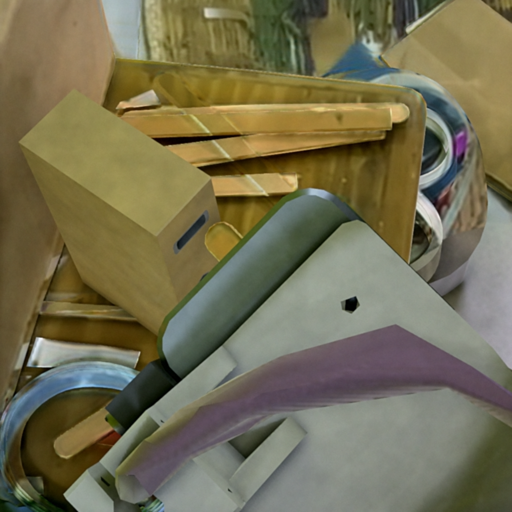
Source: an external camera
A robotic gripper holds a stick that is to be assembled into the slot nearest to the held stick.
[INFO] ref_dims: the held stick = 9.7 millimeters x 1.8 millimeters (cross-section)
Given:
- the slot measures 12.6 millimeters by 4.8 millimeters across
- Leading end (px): x=210, y=227
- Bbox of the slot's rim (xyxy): [176, 213, 206, 251]
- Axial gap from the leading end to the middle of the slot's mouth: 0.8 cm
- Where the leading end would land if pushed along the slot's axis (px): x=188, y=213
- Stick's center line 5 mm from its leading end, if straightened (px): x=223, y=236
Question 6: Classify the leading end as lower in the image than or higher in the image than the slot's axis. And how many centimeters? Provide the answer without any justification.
Higher, 0.4 cm
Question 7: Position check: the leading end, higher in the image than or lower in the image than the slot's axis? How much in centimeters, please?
Higher, 0.4 cm
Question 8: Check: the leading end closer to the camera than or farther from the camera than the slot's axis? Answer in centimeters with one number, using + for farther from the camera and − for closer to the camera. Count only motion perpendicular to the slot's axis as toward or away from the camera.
-0.9
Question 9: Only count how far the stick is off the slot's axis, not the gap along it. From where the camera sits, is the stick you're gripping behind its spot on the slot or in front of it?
In front
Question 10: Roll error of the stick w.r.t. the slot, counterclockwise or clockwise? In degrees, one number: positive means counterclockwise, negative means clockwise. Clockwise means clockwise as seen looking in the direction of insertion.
26
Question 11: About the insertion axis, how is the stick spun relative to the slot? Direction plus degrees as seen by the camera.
CCW 26°
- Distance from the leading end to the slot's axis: 1.0 cm
